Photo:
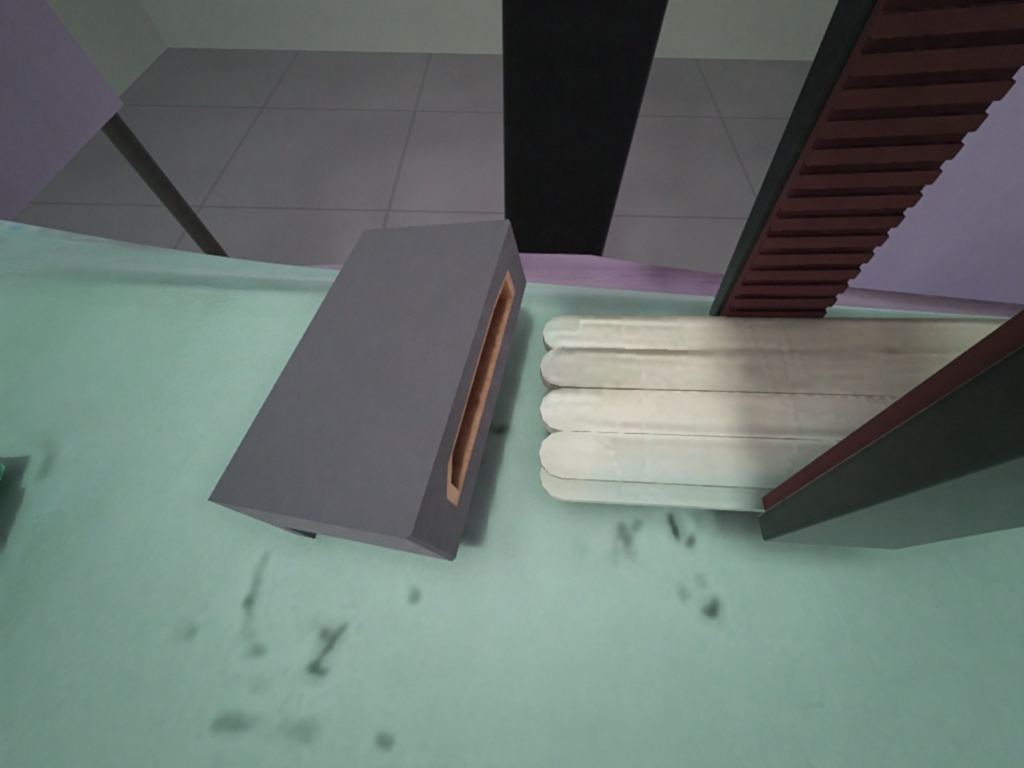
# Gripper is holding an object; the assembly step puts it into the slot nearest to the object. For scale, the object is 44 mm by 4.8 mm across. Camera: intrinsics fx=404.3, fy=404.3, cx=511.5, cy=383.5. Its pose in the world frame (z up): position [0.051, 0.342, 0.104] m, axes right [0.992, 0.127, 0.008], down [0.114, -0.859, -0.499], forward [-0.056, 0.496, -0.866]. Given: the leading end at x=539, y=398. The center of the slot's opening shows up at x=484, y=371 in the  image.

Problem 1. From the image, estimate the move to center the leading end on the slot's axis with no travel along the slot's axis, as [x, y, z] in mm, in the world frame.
[-3.9, -2.8, 14.8]
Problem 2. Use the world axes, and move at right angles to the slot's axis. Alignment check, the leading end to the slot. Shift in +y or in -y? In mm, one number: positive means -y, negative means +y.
2.8
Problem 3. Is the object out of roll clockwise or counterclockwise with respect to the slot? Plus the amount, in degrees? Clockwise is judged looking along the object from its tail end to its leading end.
7 degrees counterclockwise
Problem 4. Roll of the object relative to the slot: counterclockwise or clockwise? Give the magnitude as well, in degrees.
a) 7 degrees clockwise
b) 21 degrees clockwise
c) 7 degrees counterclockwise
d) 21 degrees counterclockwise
c
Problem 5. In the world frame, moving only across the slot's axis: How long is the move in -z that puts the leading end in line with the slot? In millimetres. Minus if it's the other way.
-14.8
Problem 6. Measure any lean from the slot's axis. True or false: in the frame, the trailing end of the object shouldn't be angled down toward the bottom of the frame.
False
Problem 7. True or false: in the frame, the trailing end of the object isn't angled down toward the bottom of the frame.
True
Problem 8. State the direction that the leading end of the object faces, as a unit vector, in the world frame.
[-0.99, -0.05, -0.09]
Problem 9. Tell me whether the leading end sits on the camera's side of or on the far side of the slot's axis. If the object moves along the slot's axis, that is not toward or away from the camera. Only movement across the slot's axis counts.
Far side
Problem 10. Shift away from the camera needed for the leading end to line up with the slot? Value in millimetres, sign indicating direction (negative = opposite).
-14.7
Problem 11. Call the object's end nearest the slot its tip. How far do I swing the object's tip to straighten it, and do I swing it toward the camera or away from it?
12°, away from the camera
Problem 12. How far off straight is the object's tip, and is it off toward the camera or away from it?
12°, toward the camera
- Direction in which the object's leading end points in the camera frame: [-0.99, -0.03, 0.10]
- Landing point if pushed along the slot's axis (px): x=506, y=396
